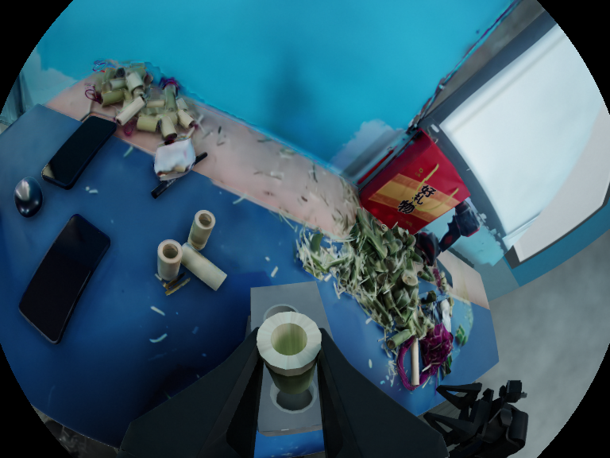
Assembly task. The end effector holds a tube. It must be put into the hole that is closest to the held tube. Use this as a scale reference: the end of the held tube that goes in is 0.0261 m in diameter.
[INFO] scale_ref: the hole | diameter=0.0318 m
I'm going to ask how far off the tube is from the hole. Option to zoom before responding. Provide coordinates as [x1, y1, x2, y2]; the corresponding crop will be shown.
[220, 300, 360, 440]
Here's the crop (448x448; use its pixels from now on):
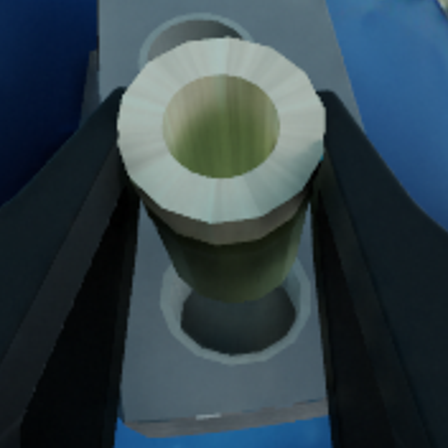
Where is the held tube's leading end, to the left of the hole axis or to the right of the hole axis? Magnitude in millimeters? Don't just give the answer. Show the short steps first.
Leading end at [232, 244], hole at [235, 295]
Gap along the axis ≈ 34.3 mm
Pushed straight in, it lands at [237, 288]
Its miss has a component of 2.8 px right
Scale that way ≈ 4.17 px/mm
Offset = 2.8 / 4.17 = 0.7 mm
Final answer: 0.7 mm right
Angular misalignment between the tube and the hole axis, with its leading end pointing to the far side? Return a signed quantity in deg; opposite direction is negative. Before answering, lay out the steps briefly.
Leading end at [232, 244]
50 mm back along its center line: [223, 162]
If it were straight, that would be at [222, 135]
The difference has a component of 26.7 px to the near side
At about 5.89 px/mm, that's 26.7 / 5.89 = 4.5 mm
Its back end leans asin(4.5 / 50) = 5° that way, so its leading end points to the far side
Final answer: 5
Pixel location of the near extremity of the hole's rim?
[242, 355]
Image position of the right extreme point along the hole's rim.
[301, 288]
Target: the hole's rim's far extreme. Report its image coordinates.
[229, 238]
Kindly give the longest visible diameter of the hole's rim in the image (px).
132
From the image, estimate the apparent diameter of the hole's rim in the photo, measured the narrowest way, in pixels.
115
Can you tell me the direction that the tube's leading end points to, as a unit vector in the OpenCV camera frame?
[-0.02, 0.79, 0.62]
